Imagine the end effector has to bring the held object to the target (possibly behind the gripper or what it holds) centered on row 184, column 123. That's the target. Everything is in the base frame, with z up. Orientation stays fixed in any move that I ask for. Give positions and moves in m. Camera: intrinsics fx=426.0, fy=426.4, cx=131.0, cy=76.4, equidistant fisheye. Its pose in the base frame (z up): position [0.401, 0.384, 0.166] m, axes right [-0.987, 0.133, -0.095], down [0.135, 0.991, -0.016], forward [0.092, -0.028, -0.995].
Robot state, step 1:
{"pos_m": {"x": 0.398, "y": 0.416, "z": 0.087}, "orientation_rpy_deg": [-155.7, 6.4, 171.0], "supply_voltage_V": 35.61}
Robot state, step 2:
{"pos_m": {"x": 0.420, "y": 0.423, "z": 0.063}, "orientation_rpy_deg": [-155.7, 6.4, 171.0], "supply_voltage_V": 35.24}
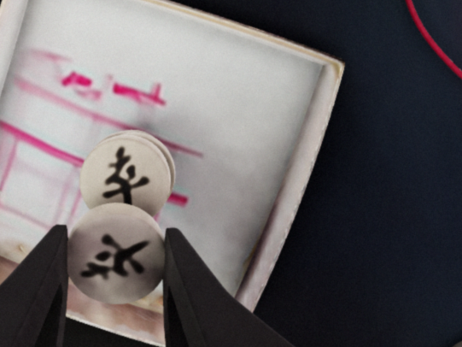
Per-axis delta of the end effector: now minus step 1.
{"x": 0.022, "y": 0.007, "z": -0.024}

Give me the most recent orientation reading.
[-155.7, 6.4, 171.0]

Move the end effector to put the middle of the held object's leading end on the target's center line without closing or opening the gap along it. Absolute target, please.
{"x": 0.417, "y": 0.407, "z": 0.063}
